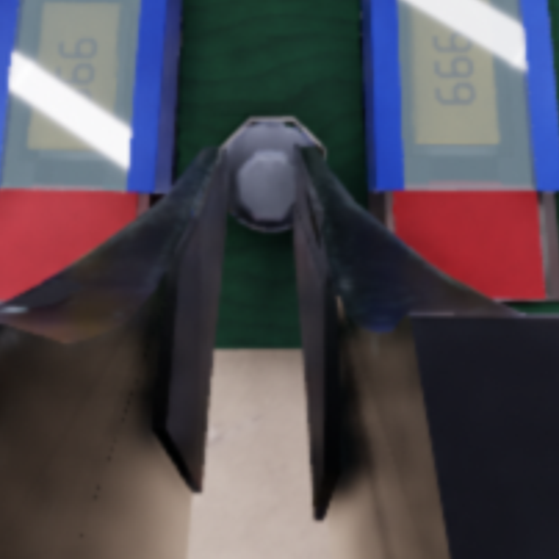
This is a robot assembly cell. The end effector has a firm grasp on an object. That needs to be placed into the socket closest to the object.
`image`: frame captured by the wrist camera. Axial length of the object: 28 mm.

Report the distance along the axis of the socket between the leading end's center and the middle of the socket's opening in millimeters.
Unclear when looking along the axis: roughly 0 to 14 mm. A look from the side would settle it.
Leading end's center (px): x=271, y=171
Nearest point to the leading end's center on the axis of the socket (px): x=271, y=170
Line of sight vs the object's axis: 8°
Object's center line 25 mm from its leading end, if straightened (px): x=268, y=165
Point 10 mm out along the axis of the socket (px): x=270, y=169

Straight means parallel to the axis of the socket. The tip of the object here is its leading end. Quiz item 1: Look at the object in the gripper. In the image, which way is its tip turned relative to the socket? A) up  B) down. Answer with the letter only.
A

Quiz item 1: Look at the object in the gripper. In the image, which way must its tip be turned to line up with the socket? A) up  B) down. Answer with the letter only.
B
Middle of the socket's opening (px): x=271, y=171
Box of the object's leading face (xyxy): [222, 121, 321, 221]
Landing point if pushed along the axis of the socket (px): x=272, y=171
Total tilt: 10°
